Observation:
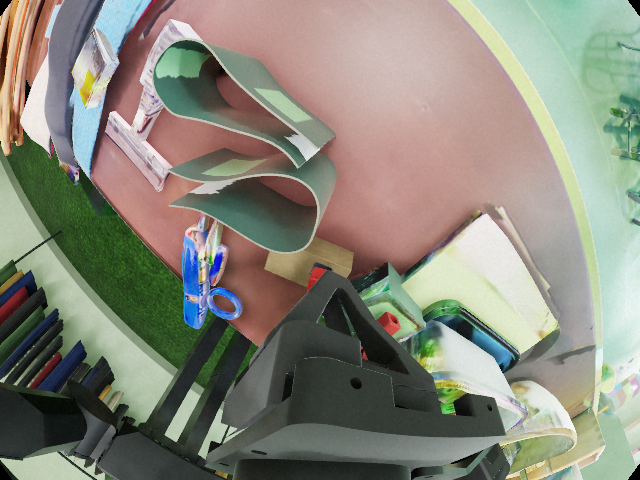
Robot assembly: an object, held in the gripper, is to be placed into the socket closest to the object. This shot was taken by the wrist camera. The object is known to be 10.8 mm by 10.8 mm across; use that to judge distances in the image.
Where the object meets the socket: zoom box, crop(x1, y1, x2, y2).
crop(270, 220, 370, 320)
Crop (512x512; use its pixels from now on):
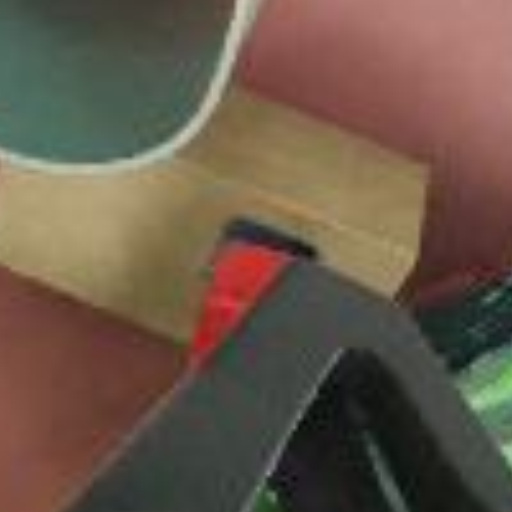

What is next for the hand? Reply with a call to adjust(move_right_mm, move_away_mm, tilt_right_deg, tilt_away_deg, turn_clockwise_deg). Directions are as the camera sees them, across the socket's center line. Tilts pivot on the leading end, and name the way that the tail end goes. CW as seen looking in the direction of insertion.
adjust(-0.4, 3.9, 0, 1, 10)

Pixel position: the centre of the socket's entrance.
[262, 270]

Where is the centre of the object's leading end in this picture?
[261, 284]

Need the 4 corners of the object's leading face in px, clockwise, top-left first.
[222, 233], [318, 258], [298, 334], [206, 310]

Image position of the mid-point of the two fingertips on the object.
[311, 326]

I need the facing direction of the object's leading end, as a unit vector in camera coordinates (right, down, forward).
[0.17, -0.45, 0.88]

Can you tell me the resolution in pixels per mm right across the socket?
8.5

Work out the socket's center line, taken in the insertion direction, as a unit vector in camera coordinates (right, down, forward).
[0.18, -0.46, 0.87]

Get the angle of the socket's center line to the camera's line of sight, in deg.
36.2

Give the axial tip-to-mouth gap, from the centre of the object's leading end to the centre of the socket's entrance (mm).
8.0

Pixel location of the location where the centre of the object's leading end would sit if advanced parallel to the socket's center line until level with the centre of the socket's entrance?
[273, 245]
